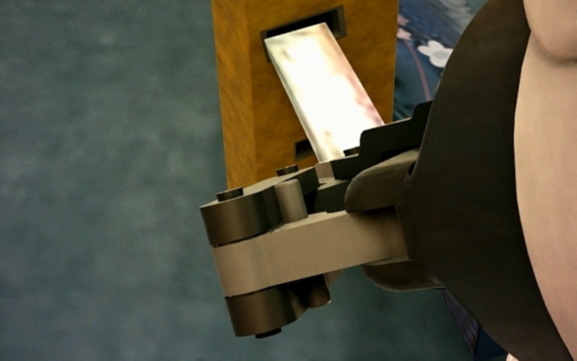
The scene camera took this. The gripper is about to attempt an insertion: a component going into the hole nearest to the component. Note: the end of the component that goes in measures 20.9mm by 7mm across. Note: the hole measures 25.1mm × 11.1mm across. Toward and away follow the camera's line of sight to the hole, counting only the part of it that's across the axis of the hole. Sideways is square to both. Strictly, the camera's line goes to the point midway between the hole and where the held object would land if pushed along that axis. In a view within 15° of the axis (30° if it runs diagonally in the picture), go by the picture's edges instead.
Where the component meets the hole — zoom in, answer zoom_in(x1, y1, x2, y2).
zoom_in(160, 0, 420, 260)
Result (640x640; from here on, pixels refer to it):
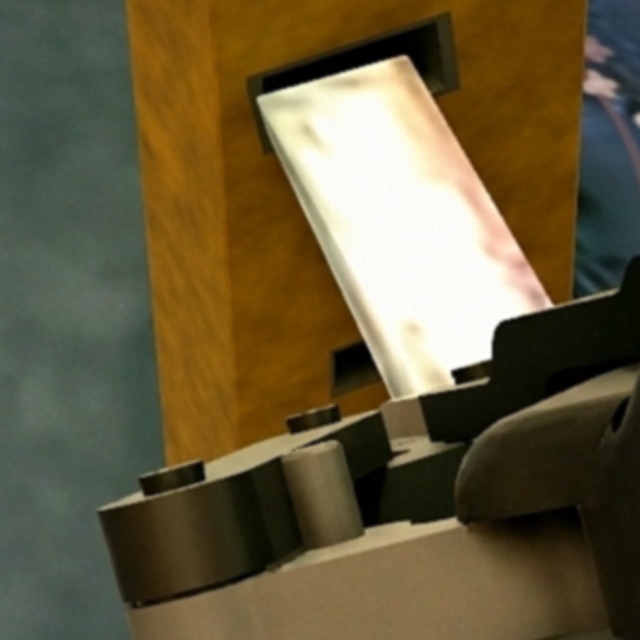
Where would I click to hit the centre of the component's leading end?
[333, 94]
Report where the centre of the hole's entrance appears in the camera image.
[355, 83]
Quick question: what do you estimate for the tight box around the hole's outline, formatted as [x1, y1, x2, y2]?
[263, 22, 445, 144]
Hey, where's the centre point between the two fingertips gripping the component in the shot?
[561, 460]
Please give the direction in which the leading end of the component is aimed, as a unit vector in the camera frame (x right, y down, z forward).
[-0.36, -0.75, 0.56]
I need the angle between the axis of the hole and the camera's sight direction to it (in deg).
46
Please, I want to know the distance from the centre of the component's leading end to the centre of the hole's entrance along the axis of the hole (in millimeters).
4.1
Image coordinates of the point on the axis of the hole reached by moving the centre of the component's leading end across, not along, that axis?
[370, 102]
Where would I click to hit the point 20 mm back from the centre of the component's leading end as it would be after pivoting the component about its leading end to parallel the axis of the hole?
[409, 191]
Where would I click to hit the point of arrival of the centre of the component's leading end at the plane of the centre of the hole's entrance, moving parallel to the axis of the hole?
[318, 75]
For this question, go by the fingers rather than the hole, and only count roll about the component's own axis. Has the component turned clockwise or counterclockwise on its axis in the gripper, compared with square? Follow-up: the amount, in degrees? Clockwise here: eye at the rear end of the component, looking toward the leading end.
2 deg counterclockwise
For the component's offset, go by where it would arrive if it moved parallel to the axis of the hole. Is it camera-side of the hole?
Yes.
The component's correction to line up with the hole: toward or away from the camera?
Away
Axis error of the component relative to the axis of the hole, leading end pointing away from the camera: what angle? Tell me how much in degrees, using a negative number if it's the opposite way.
-4
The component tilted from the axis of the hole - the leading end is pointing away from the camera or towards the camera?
Towards
